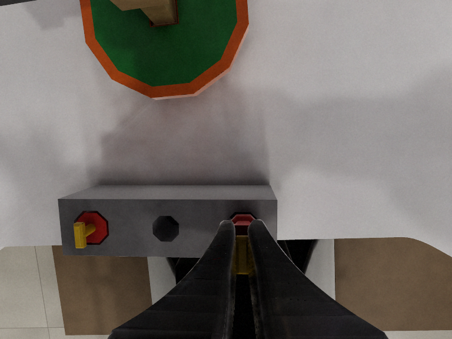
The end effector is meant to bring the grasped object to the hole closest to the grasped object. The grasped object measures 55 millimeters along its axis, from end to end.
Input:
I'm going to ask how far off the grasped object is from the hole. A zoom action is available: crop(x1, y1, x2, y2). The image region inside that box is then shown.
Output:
crop(160, 170, 300, 310)
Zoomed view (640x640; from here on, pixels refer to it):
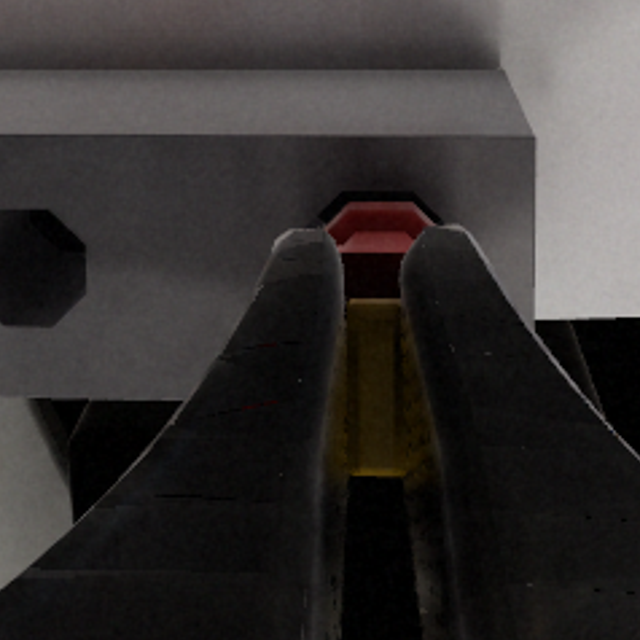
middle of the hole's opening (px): [377, 272]
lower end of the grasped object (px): [382, 276]
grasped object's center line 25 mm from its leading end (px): [380, 319]
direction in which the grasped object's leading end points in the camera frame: [0.07, 0.04, 1.00]
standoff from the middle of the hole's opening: 3.1 mm
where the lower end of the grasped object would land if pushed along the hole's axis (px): [382, 268]

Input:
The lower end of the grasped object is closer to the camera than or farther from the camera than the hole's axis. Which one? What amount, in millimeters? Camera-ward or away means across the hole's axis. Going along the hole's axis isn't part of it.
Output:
0.6 mm closer

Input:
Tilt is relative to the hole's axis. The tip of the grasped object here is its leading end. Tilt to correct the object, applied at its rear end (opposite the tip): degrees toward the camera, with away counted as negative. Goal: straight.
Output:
-10°

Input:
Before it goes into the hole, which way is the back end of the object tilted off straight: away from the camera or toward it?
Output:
The back end is tilted 10° toward the camera.

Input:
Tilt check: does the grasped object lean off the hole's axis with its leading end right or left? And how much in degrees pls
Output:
0°
